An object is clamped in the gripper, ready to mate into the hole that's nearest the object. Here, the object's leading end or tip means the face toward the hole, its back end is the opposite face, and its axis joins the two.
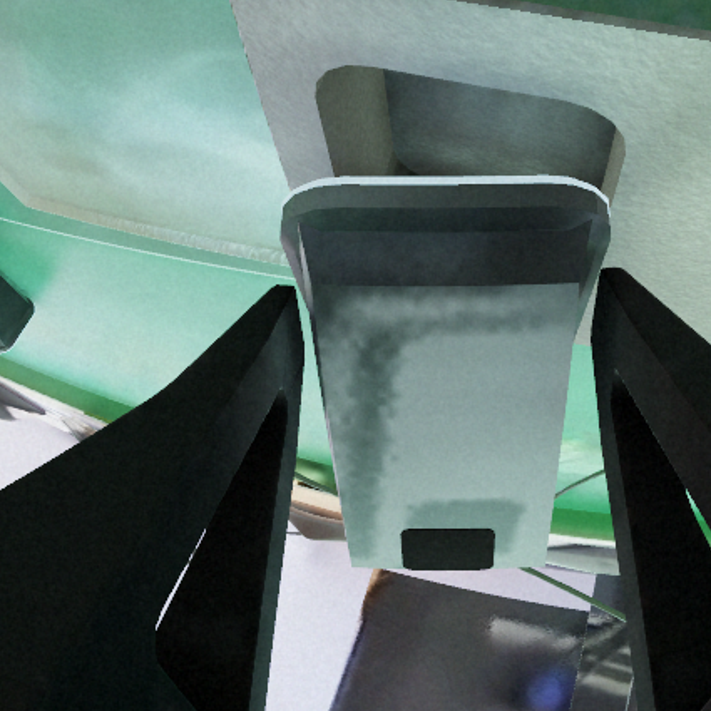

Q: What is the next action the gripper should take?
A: Tilt the object's back end 14 degrees to the left, pivoting on its leading end. Shift the object 3.4 mm toward the viewer. Then slide it straight in.

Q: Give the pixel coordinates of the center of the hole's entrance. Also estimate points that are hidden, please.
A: (466, 217)

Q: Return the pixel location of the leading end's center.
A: (446, 285)

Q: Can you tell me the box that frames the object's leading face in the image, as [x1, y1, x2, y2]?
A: [270, 166, 619, 354]

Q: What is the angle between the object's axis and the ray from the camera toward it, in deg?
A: 66

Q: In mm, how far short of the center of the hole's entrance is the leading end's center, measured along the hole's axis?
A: 11.4 mm

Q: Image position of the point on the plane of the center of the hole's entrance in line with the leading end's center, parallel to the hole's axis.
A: (463, 226)

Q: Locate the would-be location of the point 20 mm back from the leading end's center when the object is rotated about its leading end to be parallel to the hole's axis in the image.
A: (414, 399)

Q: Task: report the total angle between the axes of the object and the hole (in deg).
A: 14
